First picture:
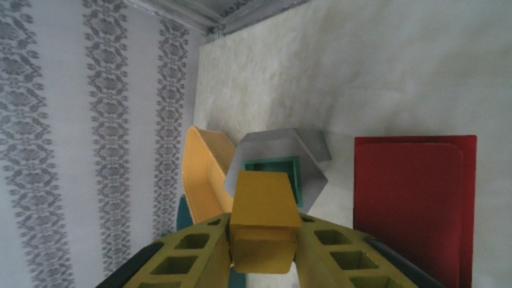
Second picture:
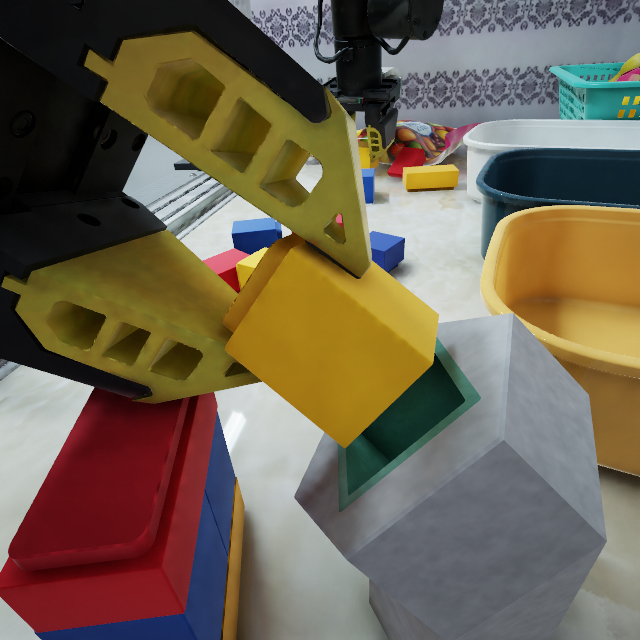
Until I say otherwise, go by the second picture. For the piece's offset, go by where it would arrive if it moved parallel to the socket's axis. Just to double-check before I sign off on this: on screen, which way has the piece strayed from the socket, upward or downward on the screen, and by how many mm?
Upward, 7 mm
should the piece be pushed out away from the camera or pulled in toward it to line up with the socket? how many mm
pushed out away from the camera, 2 mm
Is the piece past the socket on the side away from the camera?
No
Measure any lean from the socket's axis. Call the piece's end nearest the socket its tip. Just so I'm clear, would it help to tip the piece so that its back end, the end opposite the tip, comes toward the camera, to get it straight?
Yes
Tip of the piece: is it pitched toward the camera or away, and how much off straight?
Toward, 12°
